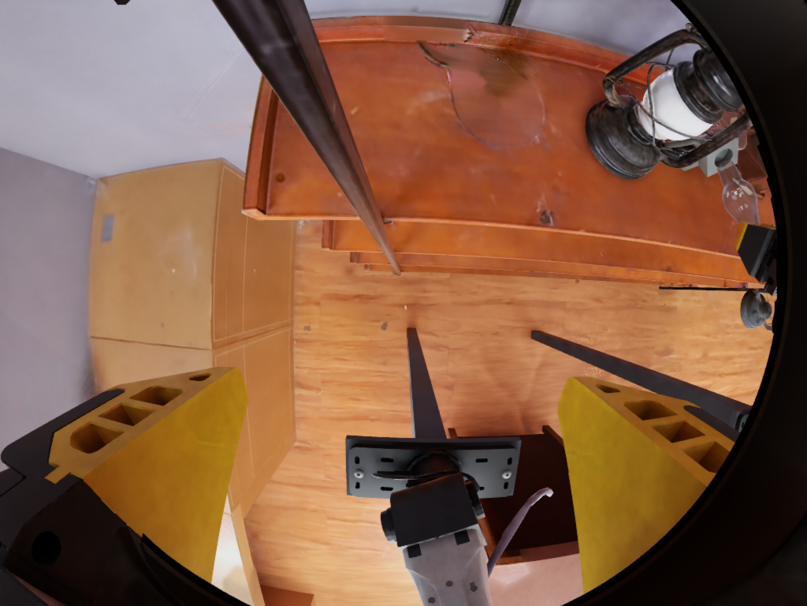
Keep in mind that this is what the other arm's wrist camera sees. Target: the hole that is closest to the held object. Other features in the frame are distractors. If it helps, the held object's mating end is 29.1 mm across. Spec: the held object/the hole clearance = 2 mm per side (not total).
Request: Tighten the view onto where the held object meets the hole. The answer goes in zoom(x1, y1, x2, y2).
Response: zoom(670, 130, 770, 230)
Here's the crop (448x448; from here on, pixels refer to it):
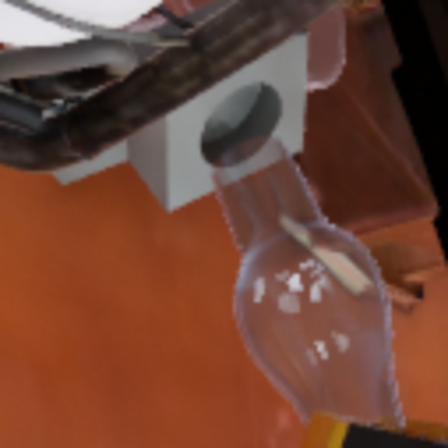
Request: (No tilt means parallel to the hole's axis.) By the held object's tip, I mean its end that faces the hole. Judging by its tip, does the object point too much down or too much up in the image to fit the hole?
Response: up
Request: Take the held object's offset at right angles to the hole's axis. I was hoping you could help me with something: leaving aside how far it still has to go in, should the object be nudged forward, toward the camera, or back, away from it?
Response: forward
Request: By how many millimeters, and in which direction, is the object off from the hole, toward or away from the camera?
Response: 4.5 mm away from the camera
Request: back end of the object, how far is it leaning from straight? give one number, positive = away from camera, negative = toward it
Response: +6°
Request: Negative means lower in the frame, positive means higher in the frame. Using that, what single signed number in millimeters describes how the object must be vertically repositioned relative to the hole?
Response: +5.4 mm
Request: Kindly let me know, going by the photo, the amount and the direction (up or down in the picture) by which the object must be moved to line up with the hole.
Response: Up, 5.4 mm
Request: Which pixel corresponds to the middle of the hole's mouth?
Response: [241, 126]
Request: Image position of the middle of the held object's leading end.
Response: [248, 161]
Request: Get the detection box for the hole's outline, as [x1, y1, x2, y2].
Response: [200, 83, 281, 167]
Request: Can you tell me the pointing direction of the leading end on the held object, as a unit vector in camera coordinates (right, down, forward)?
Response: [-0.06, -0.96, 0.28]
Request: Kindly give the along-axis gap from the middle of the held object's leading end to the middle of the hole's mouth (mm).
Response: 7.4 mm
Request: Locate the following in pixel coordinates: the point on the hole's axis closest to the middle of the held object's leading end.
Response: [254, 143]
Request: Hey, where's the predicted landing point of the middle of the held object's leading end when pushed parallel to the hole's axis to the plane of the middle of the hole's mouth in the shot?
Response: [234, 143]
